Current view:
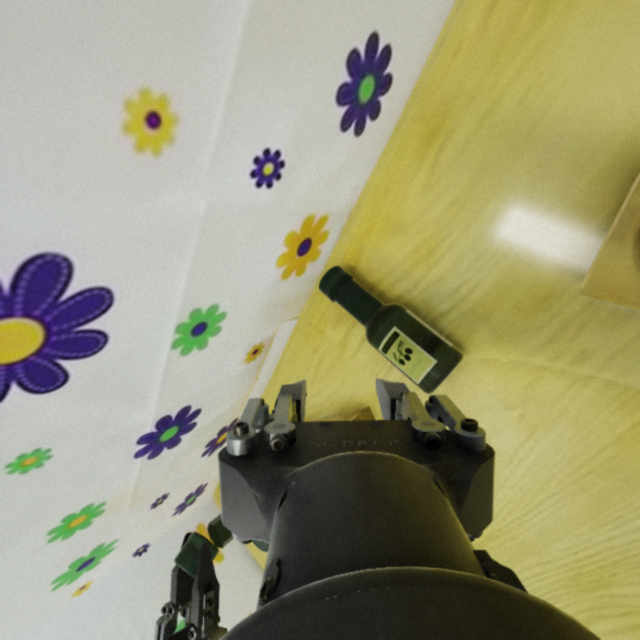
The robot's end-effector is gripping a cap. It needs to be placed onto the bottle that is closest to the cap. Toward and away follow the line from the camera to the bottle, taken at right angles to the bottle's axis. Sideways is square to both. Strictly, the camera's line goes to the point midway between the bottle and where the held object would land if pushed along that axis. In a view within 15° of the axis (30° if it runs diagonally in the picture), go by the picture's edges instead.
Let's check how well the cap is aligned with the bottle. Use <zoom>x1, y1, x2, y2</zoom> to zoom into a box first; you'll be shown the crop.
<zoom>160, 500, 260, 600</zoom>
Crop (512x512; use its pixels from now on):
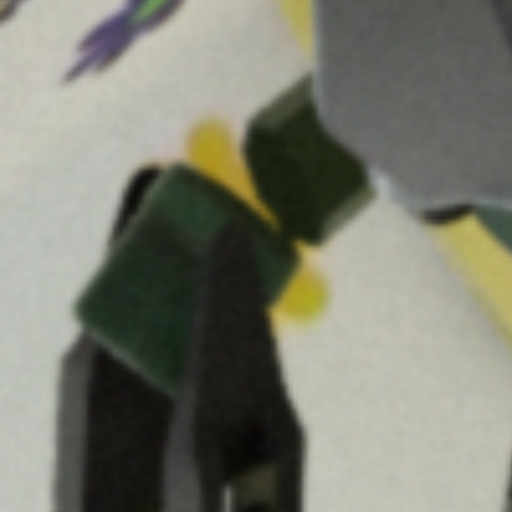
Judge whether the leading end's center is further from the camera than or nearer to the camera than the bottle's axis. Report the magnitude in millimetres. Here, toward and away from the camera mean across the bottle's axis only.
Hard to tell from this view: probably between 0.0 mm and 10.0 mm further. A closer look or another angle would help.
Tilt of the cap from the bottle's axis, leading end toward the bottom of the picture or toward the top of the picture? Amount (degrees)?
19.9° up
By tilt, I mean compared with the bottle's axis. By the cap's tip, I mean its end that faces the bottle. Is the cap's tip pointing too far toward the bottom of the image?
No
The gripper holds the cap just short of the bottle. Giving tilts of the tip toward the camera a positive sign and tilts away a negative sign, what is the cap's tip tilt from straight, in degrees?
+18.1°
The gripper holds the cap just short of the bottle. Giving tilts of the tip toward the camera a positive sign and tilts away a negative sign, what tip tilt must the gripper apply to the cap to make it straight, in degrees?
-18.1°
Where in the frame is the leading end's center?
(242, 203)
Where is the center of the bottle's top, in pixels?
(282, 183)
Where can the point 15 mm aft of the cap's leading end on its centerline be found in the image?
(186, 285)
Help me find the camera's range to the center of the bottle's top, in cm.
41.4 cm
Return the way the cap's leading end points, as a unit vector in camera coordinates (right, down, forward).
[0.48, -0.63, 0.61]
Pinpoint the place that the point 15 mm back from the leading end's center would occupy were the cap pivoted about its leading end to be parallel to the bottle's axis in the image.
(172, 260)
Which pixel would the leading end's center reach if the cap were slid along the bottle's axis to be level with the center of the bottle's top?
(271, 180)
